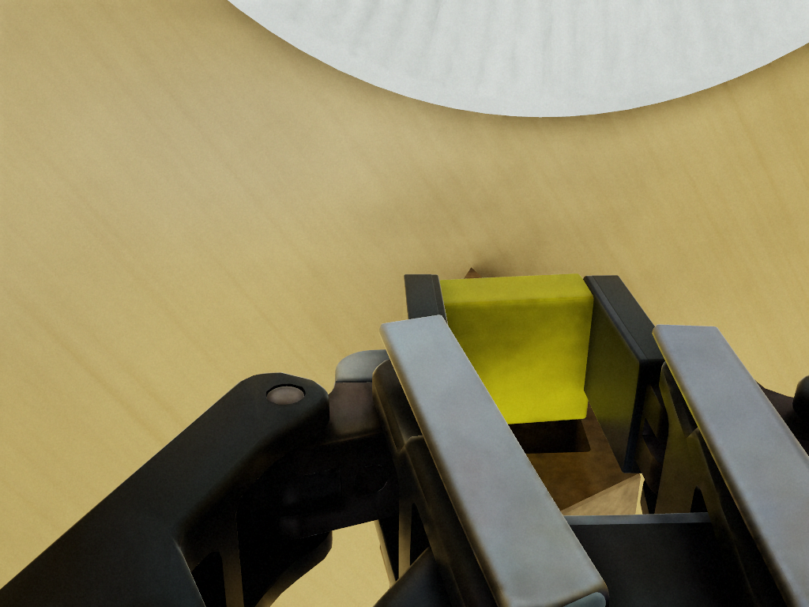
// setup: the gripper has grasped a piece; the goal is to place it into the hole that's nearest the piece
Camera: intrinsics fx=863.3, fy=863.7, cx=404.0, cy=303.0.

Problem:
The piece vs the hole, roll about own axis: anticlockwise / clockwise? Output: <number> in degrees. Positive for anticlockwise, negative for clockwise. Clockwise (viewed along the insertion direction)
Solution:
7

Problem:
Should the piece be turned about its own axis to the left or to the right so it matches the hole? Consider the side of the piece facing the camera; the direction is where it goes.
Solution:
left

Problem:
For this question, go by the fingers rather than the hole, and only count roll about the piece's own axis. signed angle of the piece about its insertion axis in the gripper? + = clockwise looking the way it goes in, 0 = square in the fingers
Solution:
-6°

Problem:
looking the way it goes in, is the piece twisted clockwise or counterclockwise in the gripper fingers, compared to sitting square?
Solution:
counterclockwise

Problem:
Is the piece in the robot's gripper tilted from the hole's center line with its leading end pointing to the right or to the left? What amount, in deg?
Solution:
left, 1 degree

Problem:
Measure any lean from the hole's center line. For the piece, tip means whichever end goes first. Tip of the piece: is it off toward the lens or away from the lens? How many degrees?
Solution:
Toward the lens, 5°

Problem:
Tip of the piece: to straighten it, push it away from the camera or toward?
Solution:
Away

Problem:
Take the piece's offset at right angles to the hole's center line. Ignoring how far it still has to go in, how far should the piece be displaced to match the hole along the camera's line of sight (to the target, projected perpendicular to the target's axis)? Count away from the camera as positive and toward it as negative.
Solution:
-0.8 mm

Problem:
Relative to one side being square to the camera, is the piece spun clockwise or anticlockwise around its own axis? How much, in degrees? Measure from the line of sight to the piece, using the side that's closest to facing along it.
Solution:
anticlockwise, 17 degrees

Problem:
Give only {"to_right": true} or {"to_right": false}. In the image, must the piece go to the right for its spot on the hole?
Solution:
{"to_right": true}
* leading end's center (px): (502, 409)
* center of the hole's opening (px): (504, 432)
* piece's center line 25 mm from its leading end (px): (509, 297)
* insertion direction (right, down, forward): [0.02, 0.88, 0.48]
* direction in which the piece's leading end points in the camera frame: [-0.01, 0.91, 0.41]
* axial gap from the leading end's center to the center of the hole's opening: 5.4 mm
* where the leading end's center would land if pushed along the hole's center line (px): (501, 430)
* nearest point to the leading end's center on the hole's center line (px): (505, 411)
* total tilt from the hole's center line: 5 degrees
